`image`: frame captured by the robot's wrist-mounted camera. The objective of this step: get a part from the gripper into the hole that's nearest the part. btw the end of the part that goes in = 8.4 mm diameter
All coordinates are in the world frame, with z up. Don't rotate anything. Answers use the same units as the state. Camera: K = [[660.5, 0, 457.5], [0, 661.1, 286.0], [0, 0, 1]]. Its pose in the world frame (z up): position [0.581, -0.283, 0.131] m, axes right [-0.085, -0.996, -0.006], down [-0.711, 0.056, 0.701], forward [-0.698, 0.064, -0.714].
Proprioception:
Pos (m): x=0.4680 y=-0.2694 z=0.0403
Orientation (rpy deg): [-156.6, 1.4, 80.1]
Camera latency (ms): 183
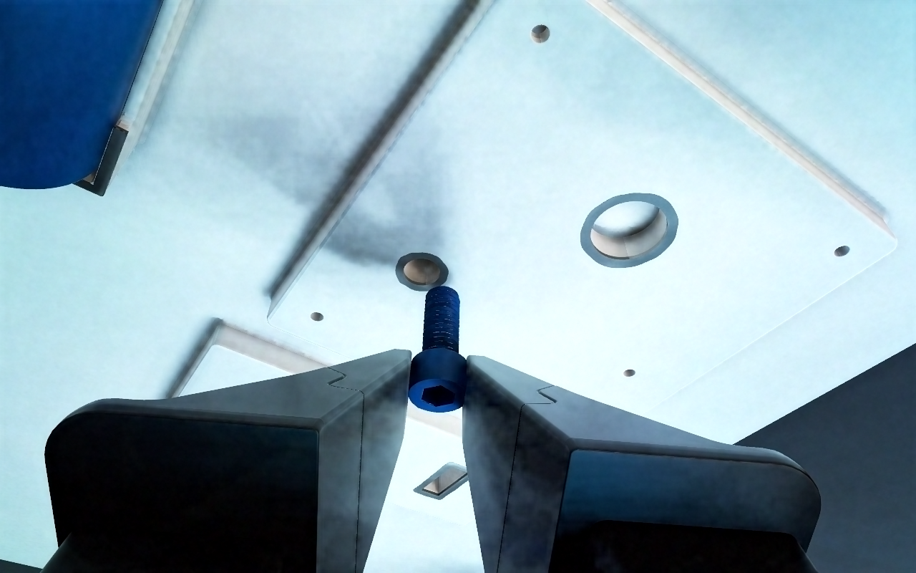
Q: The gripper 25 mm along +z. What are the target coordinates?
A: x=0.4680 y=-0.2694 z=0.0653
